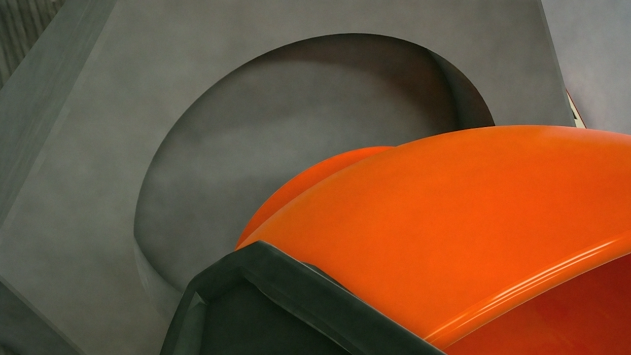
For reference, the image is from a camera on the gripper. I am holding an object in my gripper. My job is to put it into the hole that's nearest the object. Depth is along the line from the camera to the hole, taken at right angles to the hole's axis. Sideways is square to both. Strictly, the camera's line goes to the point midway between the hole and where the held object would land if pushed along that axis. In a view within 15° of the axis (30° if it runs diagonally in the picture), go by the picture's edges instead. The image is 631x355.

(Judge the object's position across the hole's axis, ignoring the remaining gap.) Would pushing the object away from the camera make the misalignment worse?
No
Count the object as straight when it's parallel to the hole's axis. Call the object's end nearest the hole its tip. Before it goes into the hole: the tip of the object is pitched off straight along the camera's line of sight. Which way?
Toward the lens
